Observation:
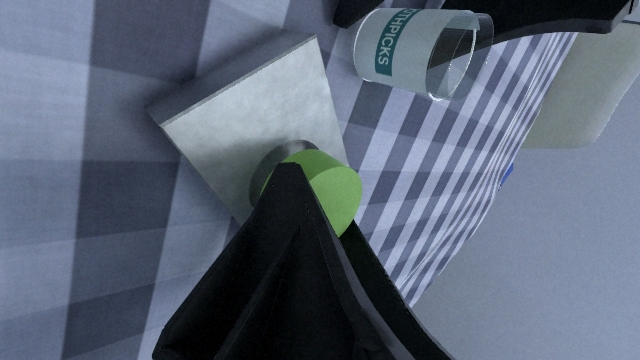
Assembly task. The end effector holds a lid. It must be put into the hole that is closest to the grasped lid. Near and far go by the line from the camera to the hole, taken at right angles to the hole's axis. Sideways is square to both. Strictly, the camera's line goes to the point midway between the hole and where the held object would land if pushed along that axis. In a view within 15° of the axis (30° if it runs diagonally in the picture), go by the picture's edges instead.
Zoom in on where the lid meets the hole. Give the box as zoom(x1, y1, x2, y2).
zoom(170, 100, 360, 290)
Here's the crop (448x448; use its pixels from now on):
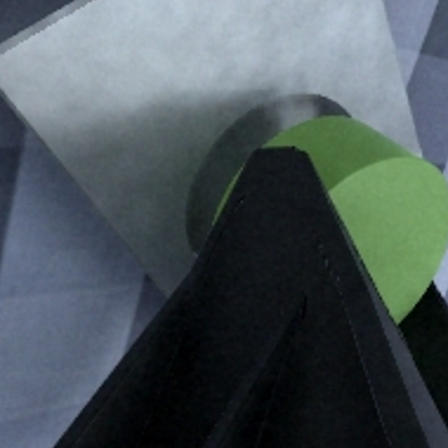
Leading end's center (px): [308, 217]
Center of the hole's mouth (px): [283, 193]
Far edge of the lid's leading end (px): [359, 257]
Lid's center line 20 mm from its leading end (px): [363, 263]
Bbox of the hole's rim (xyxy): [185, 94, 363, 284]
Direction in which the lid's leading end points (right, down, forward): [-0.62, -0.44, 0.65]
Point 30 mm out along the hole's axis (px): [358, 252]
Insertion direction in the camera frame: [-0.63, -0.43, 0.64]
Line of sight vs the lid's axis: 48°
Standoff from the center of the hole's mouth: 18.4 mm
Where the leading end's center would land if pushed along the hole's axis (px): [264, 183]
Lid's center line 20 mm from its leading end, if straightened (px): [364, 262]
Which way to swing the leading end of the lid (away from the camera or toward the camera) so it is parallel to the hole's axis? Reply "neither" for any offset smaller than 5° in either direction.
neither
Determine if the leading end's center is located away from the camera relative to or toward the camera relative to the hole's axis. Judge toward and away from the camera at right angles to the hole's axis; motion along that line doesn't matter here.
Toward
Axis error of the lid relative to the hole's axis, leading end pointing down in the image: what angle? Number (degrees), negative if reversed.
-1
